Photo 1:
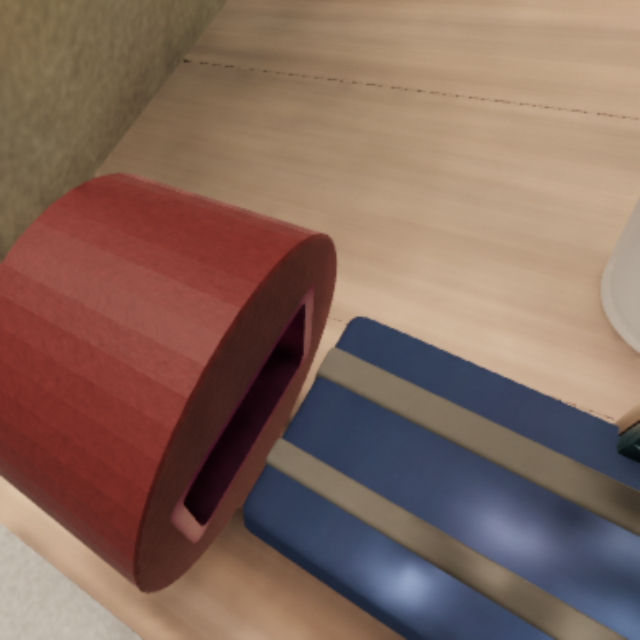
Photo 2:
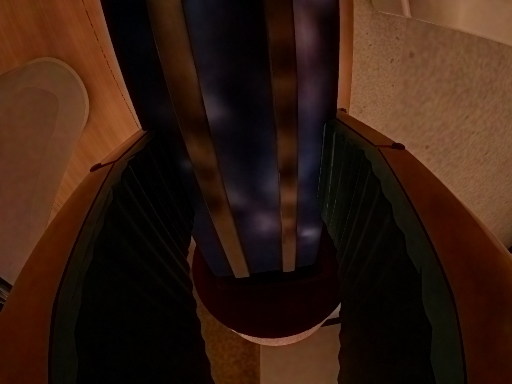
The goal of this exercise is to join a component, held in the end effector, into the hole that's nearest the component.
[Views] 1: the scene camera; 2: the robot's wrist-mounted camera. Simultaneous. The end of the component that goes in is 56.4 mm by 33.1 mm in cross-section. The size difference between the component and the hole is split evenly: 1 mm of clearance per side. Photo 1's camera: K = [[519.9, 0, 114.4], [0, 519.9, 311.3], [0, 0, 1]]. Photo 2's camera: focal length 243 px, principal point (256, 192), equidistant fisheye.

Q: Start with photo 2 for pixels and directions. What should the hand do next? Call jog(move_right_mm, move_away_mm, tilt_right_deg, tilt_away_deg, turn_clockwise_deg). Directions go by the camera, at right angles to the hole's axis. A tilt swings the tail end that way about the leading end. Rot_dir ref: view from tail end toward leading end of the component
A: jog(4.4, 0.2, -1, -5, 1)
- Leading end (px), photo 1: (294, 420)
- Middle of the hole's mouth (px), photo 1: (252, 418)
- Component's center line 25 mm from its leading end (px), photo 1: (395, 477)
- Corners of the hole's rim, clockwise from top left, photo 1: (305, 296), (303, 358), (203, 529), (180, 501)
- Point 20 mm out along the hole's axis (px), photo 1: (327, 458)
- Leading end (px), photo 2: (262, 250)
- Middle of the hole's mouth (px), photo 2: (271, 255)
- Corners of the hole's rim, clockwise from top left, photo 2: (223, 236), (313, 225), (324, 275), (223, 287)
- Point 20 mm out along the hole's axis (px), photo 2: (268, 239)
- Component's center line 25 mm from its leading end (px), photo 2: (258, 223)
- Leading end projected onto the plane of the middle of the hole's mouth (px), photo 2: (264, 257)
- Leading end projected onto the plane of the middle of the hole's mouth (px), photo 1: (260, 403)
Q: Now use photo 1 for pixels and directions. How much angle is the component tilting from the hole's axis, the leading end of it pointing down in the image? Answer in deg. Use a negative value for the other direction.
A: -2
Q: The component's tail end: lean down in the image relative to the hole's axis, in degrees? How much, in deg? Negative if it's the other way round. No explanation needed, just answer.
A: 2
